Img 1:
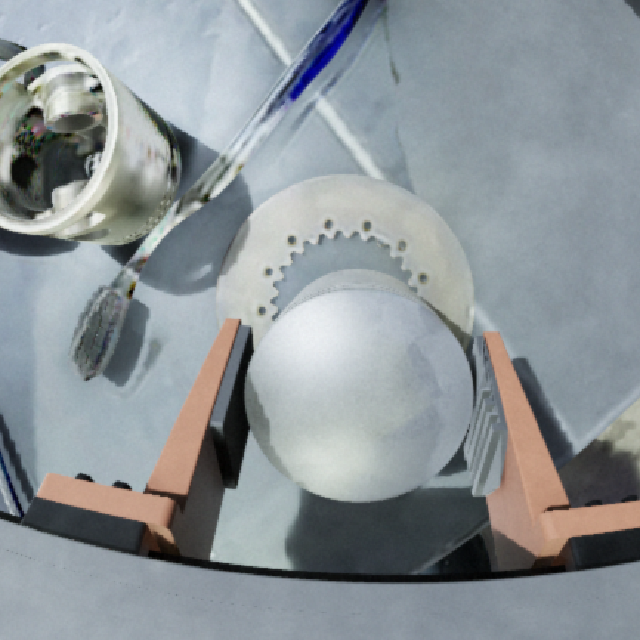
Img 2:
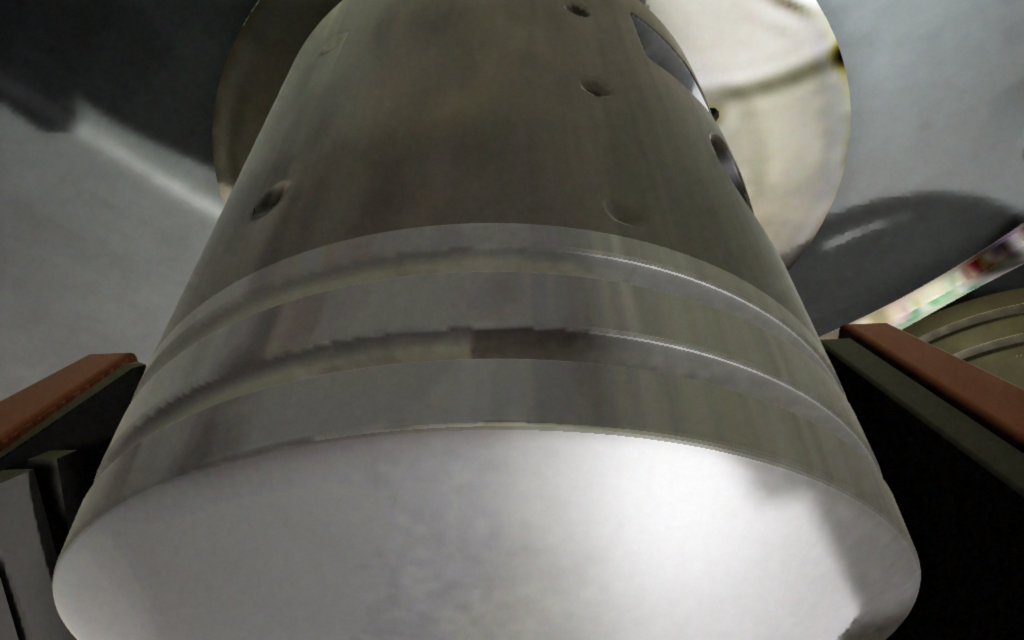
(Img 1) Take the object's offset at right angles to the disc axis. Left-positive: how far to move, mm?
4.5 mm
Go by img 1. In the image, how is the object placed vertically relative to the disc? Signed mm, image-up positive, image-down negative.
-15.2 mm
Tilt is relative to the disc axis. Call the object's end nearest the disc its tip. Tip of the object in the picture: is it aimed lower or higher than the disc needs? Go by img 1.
higher
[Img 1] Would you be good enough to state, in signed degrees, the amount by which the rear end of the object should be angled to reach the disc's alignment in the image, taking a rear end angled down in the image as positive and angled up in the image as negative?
-5°
